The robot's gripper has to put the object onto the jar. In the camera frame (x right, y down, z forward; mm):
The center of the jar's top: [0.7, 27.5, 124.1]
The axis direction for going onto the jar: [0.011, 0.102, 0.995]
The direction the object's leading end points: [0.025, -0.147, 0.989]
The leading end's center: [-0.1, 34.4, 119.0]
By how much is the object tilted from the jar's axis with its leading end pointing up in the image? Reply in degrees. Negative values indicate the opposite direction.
14.3
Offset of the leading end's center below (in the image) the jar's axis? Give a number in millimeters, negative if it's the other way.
7.4
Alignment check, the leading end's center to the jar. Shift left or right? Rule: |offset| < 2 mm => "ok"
ok
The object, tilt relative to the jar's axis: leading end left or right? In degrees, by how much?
0.8° right
